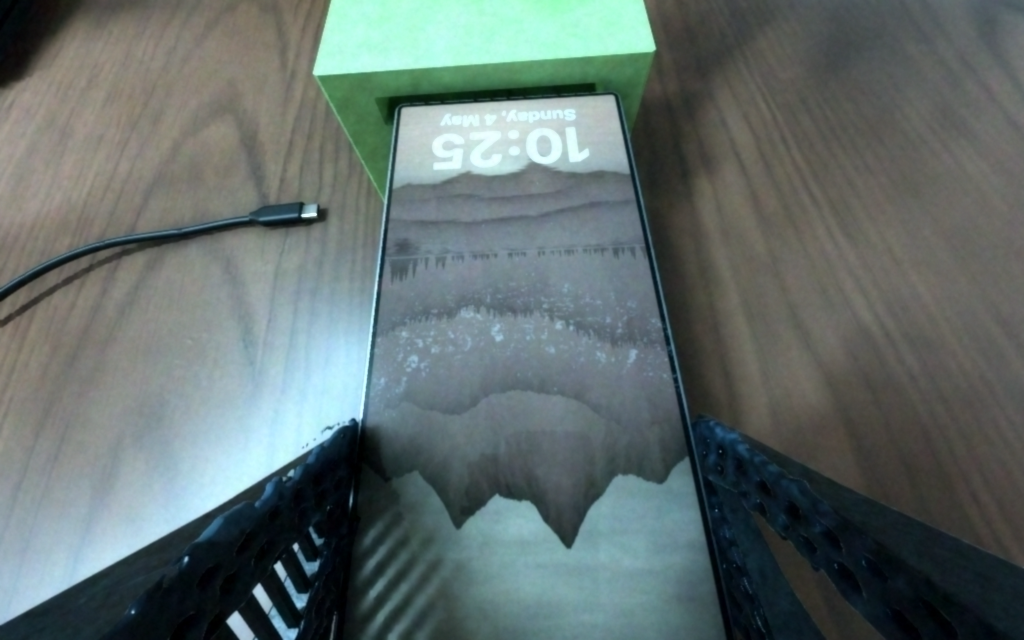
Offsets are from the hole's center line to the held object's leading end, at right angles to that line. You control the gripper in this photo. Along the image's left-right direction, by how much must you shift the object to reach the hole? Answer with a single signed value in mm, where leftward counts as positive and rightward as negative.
+7.1 mm
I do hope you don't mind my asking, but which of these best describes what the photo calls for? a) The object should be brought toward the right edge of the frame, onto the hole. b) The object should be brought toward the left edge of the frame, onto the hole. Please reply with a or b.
b
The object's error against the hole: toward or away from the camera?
Toward
